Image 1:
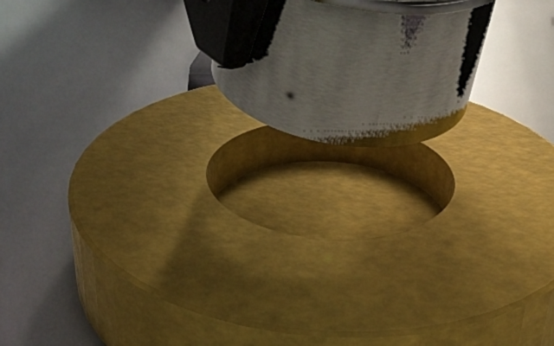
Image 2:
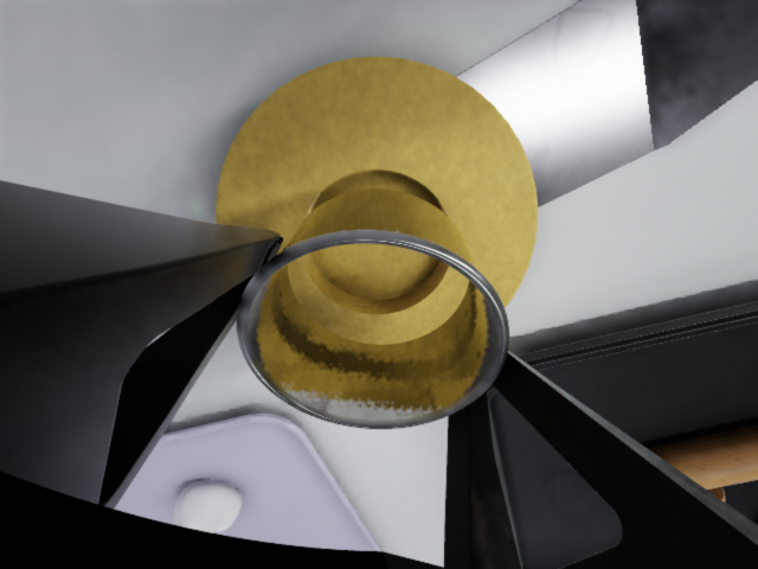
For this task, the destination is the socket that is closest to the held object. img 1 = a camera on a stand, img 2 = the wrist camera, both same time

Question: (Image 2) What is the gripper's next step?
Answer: Swing the held object's rear end 2° right and 7° towards the camera, pivoting on its leading end. Move the held object 0.6 mm left and 1.0 mm towards the camera. Then push it straight in.
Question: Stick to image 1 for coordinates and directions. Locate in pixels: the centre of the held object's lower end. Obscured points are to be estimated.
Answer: (339, 77)
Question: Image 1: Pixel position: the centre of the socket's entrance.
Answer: (329, 172)
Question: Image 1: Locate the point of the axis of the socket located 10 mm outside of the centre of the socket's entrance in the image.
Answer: (331, 139)
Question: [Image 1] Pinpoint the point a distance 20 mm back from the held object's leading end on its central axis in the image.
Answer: (352, 4)
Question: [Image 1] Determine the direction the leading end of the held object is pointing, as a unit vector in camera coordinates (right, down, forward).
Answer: [-0.12, 0.82, 0.56]
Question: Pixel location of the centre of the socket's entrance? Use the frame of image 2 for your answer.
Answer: (376, 250)
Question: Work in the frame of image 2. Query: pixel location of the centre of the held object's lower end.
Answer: (377, 280)
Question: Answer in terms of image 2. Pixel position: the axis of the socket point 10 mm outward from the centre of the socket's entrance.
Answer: (376, 259)
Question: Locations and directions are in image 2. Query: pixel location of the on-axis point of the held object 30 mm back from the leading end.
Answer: (372, 340)
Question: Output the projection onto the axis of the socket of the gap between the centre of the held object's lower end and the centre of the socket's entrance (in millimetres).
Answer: 27.6 mm
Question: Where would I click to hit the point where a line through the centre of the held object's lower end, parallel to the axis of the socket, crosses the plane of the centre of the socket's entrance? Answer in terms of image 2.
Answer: (378, 252)
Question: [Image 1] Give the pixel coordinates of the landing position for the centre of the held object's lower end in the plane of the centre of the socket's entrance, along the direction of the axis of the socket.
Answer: (334, 172)
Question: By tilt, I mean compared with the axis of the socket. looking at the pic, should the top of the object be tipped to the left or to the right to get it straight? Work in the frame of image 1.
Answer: left
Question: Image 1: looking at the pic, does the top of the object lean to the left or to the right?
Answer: right
